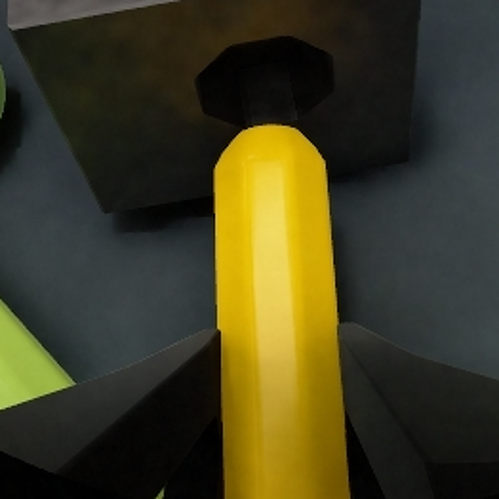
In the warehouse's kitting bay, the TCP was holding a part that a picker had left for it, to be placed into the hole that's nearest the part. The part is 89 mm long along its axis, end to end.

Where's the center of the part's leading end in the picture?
(268, 137)

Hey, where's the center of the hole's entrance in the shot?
(266, 85)

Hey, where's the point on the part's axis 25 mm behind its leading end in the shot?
(276, 287)

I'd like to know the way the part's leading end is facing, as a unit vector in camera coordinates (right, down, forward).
[-0.03, -0.91, 0.42]

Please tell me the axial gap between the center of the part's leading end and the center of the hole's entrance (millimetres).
4.2

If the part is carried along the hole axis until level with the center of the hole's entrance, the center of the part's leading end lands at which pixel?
(265, 116)

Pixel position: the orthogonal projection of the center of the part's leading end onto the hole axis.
(269, 105)

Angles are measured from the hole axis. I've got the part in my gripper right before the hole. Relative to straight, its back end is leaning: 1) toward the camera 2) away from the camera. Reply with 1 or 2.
2

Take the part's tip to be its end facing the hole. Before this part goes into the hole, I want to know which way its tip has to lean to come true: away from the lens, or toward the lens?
Away from the lens

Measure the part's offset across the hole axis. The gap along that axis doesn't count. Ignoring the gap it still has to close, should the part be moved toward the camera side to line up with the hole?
Yes

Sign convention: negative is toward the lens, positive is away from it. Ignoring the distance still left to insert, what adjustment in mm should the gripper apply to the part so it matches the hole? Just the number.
-8.5

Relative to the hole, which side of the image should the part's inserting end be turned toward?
Left
